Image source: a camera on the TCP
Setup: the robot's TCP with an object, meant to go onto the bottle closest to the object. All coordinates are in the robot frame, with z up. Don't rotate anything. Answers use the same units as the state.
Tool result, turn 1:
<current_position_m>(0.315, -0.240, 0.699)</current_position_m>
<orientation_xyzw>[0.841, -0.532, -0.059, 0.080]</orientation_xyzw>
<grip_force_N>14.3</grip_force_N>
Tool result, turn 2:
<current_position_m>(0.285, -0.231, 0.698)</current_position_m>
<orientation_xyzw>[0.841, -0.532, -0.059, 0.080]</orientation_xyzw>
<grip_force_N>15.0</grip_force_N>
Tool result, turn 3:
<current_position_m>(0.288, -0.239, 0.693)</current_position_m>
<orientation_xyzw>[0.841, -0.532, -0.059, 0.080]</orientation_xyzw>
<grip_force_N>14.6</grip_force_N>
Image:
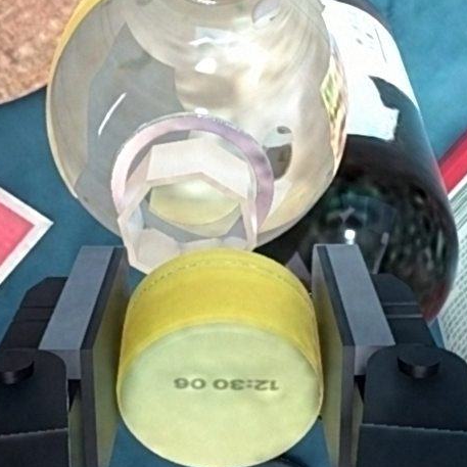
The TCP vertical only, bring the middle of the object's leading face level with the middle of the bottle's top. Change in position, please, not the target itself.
(0.000, 0.000, -0.022)
